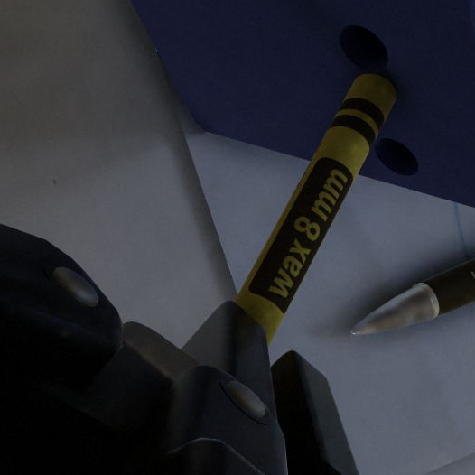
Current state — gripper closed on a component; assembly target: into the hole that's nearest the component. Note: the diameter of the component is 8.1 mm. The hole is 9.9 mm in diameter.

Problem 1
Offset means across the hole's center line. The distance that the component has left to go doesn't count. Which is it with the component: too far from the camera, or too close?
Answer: Too far from the camera, 4.3 mm.
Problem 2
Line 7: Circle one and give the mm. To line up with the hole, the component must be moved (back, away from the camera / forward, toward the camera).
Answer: Forward, toward the camera, 4.3 mm
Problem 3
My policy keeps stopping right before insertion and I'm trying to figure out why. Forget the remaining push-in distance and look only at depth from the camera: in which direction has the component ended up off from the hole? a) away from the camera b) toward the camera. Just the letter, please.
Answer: a
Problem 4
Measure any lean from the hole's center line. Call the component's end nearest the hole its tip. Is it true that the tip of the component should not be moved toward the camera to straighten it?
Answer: No
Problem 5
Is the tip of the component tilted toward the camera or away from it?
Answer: away
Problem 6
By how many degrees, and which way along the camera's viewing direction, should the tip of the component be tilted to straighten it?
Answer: 7° toward the camera
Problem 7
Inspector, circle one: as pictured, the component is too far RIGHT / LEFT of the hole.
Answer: Right
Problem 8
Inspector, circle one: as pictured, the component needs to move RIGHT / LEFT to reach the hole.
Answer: Left
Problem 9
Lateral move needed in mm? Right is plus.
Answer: -6.2 mm
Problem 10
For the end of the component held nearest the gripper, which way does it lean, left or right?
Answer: right
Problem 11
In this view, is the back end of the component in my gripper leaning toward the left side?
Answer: No
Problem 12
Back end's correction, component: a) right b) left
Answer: b
